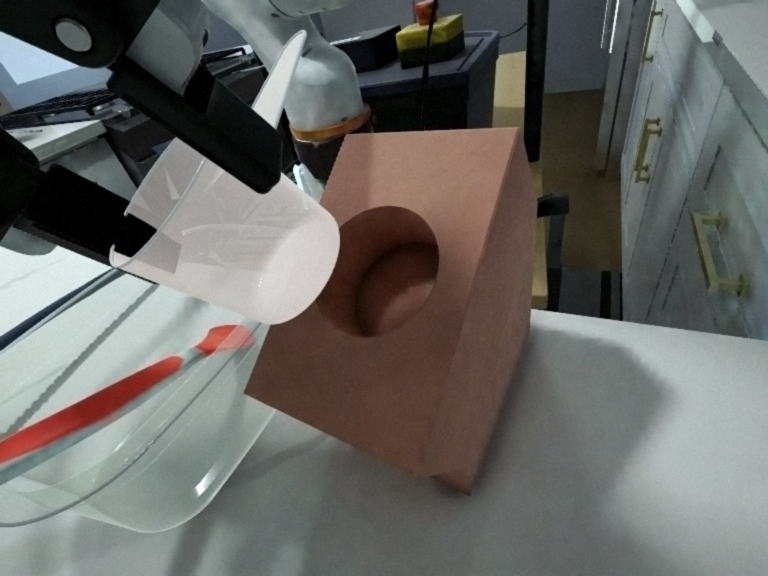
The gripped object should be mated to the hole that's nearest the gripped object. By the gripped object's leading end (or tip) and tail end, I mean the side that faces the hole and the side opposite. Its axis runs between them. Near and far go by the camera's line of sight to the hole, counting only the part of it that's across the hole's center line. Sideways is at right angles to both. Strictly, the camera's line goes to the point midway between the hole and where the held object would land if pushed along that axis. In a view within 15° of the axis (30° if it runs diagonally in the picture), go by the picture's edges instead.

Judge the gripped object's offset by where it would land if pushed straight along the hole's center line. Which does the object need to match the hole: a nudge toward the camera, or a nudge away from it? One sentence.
It needs a nudge toward the camera.

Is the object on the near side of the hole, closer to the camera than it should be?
No

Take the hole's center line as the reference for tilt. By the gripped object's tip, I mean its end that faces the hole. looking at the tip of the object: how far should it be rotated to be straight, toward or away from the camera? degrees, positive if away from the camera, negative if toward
+13°

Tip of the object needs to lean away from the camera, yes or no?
Yes

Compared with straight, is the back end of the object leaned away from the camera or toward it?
Away from the camera

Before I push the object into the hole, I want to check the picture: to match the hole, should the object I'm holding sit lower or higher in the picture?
higher

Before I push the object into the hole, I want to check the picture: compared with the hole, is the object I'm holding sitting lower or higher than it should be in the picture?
lower
